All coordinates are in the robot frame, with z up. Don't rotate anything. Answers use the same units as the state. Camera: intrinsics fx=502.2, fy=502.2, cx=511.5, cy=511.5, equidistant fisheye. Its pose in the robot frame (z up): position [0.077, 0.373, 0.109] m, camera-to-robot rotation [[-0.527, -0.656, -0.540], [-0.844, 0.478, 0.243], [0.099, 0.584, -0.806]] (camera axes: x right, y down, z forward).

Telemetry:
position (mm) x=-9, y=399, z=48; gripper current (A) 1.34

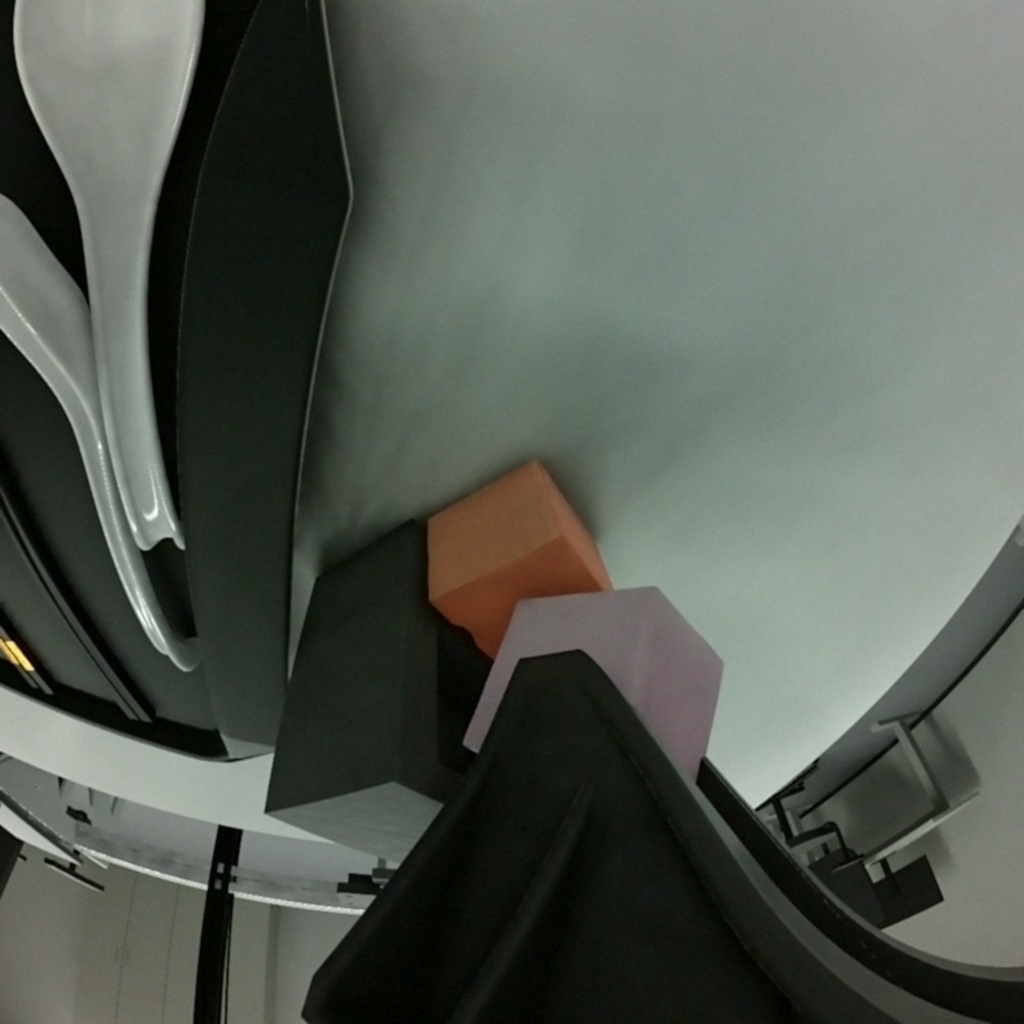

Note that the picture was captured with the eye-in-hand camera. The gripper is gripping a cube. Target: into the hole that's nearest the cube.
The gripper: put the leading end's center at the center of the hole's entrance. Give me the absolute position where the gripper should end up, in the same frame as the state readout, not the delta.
x=-9, y=414, z=48

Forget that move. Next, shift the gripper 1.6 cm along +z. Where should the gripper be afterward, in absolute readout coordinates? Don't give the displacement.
x=-9, y=399, z=64
